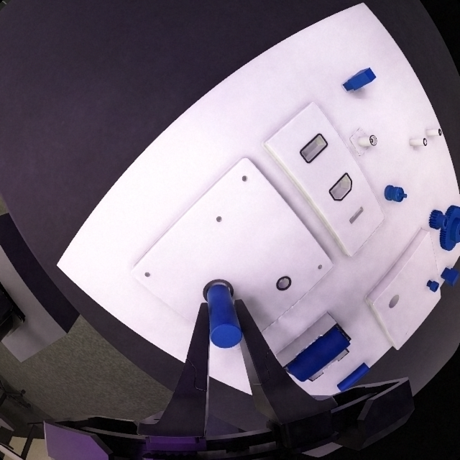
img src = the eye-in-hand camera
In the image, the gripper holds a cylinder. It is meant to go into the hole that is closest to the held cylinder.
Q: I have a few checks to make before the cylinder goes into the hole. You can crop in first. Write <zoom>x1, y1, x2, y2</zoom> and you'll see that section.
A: <zoom>170, 270, 270, 370</zoom>
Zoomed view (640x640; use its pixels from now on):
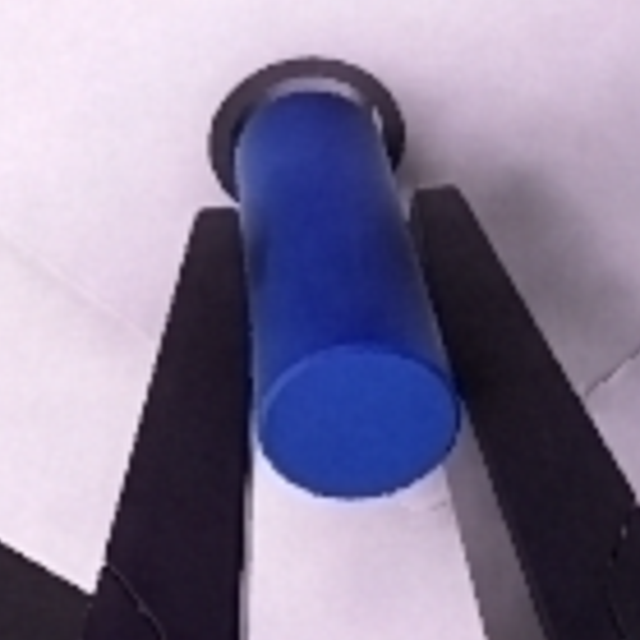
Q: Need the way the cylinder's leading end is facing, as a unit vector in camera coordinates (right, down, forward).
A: [-0.13, -0.18, 0.98]
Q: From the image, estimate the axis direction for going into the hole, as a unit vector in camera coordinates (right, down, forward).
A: [-0.15, -0.26, 0.95]
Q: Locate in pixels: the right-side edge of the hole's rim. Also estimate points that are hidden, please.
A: (383, 128)
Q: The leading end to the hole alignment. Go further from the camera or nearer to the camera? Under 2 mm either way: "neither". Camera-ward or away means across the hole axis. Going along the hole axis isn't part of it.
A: neither
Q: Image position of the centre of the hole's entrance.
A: (307, 144)
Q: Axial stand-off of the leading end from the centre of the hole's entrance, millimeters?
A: 3.1 mm
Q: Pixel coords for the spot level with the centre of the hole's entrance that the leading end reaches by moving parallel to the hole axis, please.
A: (307, 140)
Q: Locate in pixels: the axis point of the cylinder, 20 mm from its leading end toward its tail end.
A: (326, 246)
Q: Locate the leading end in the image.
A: (310, 154)
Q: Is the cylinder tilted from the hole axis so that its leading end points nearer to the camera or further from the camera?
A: further
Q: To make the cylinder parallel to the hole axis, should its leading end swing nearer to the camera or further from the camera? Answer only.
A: nearer
